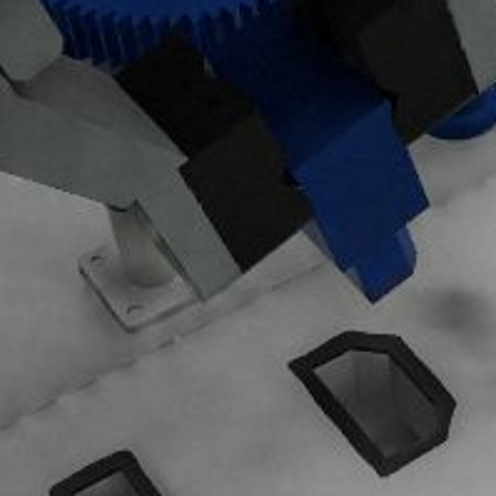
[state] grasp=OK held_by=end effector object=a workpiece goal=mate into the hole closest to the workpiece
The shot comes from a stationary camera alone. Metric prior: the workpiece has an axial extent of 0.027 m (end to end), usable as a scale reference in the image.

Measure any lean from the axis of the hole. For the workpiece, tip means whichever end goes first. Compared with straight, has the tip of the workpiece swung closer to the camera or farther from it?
farther
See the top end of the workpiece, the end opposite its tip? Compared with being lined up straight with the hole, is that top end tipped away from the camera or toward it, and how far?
Toward the camera, 6 degrees.
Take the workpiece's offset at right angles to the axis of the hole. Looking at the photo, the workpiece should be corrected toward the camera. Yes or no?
Yes
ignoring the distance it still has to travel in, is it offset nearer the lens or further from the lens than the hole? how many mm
further from the lens, 3.9 mm
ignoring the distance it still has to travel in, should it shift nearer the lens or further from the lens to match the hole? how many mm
nearer the lens, 3.9 mm
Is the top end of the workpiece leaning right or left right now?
Left
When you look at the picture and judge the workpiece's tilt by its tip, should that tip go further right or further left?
The tip should go further left.
